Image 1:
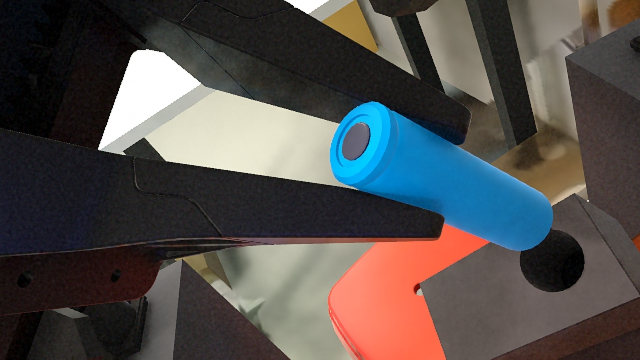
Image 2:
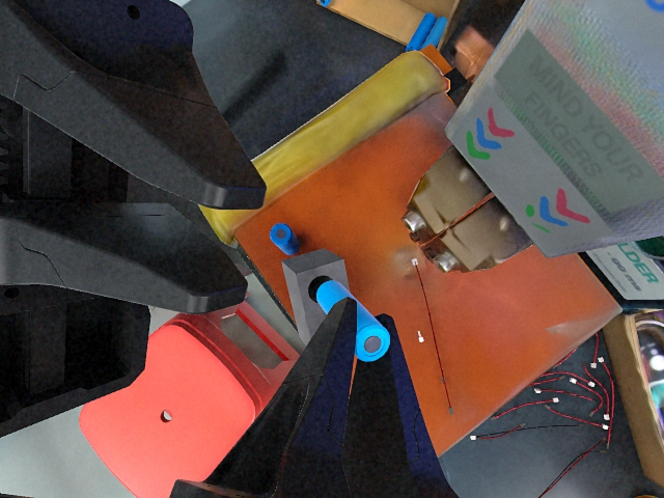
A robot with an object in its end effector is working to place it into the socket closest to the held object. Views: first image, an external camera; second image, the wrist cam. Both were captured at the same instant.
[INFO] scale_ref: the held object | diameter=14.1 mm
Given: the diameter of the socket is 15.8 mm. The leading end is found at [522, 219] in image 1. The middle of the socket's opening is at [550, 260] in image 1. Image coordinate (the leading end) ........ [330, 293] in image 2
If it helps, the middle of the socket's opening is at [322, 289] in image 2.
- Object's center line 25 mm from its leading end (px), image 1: [451, 186]
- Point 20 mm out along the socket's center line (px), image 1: [512, 245]
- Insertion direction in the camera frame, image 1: [0.74, 0.27, 0.61]
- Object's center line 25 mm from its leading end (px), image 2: [348, 315]
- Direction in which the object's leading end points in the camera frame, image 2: [-0.31, -0.24, 0.92]
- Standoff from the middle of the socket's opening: 23 mm
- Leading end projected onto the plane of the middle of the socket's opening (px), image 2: [315, 281]
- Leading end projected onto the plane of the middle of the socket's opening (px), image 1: [565, 239]

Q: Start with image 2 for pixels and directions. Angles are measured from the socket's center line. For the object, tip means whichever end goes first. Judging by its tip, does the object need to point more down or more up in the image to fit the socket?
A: down

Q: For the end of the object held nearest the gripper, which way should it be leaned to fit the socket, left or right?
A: right

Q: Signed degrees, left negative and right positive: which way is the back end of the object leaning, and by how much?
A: -3°

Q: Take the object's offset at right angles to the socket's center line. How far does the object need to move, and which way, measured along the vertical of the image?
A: 5 mm toward the bottom

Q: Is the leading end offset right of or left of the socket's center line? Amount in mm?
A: 4 mm left

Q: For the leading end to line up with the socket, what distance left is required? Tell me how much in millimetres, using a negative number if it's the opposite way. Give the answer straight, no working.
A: -4
